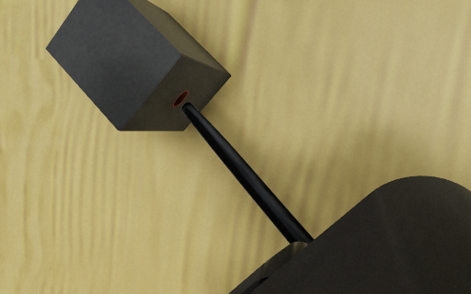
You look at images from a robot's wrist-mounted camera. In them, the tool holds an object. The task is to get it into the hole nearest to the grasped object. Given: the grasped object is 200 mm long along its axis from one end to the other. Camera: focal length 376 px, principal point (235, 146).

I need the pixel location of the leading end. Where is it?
(184, 104)
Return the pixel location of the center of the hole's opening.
(180, 98)
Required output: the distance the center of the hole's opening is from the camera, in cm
14.2 cm
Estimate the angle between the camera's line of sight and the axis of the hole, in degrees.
67 degrees
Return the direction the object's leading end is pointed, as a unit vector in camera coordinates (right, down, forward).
[-0.63, -0.74, 0.22]
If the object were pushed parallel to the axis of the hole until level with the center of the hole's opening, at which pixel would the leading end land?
(173, 93)
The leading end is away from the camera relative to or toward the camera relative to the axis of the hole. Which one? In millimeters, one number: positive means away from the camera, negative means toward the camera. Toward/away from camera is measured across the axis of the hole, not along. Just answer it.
-7.9
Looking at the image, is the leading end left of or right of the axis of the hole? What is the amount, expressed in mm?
Left, 0.5 mm
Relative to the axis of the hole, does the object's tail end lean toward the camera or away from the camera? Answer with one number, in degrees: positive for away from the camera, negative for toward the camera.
-1
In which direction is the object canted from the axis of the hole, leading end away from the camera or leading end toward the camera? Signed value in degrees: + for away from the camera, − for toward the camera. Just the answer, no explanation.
1
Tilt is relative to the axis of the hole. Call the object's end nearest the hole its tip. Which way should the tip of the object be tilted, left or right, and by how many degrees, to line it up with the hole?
Left, 3 degrees
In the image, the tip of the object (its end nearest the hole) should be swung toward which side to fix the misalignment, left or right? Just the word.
left
